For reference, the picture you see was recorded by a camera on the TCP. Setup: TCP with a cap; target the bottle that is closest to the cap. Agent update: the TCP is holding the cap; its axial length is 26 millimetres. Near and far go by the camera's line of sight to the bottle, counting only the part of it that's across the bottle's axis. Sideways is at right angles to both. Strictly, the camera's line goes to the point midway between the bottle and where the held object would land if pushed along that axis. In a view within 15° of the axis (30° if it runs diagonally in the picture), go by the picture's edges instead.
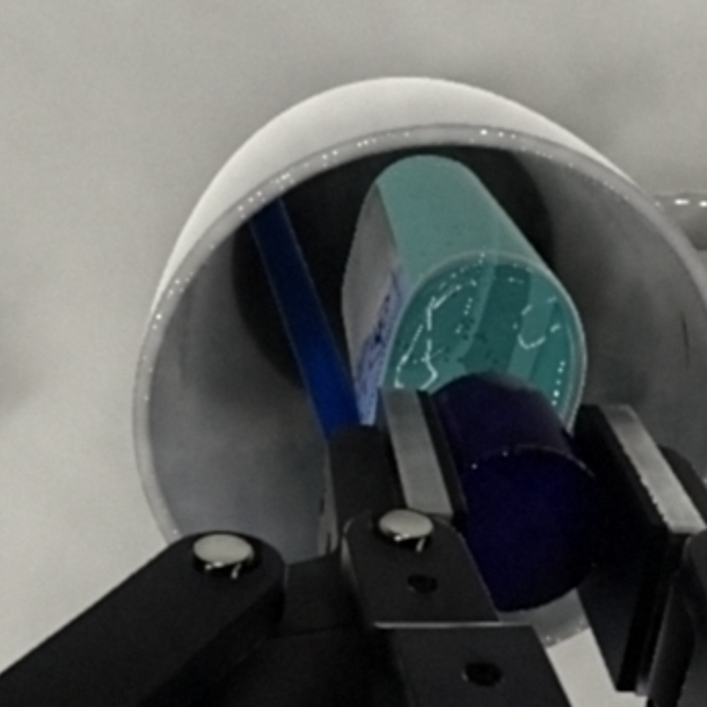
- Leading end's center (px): [484, 444]
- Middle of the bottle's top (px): [483, 431]
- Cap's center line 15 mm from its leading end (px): [502, 493]
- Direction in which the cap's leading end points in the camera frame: [0.01, -0.46, 0.89]
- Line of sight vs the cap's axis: 26°
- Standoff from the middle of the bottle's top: 12.5 mm
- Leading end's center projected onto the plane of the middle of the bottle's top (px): [471, 409]
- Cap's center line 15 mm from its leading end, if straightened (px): [501, 493]
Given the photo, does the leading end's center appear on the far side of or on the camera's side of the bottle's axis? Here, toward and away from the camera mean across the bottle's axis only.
Camera's side
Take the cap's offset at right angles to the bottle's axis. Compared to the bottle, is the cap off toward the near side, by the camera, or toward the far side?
Toward the near side, 4.1 mm.
